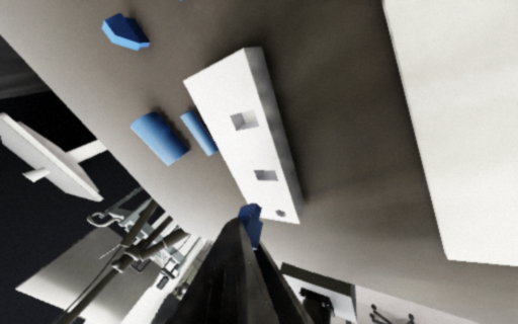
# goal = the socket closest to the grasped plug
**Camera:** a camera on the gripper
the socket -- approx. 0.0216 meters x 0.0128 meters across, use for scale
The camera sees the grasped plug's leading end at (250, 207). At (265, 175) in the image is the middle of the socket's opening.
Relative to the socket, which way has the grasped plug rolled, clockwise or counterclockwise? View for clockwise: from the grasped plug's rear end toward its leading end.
counterclockwise
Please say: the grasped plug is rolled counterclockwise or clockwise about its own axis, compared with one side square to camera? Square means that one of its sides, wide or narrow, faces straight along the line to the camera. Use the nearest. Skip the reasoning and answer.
clockwise
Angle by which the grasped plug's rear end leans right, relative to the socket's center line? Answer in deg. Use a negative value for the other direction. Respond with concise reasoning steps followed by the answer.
Leading end at (250, 207)
10 mm back along its center line: (246, 220)
If it were straight, that would be at (243, 219)
The difference has a component of 2.9 px right
At about 1.48 px/mm, that's 2.9 / 1.48 = 2.0 mm
Its rear end leans asin(2.0 / 10) = 12° that way, so its leading end points left
Final answer: 12
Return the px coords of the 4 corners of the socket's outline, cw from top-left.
(253, 170), (274, 169), (278, 181), (257, 180)
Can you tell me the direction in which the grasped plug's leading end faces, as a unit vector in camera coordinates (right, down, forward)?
[0.22, -0.65, 0.73]
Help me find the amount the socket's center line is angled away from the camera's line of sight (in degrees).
47°
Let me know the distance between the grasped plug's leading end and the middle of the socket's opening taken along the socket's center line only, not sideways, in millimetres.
35.5 mm
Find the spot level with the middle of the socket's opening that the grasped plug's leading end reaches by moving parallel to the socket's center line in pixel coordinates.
(267, 176)
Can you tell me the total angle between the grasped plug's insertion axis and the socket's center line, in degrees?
11°
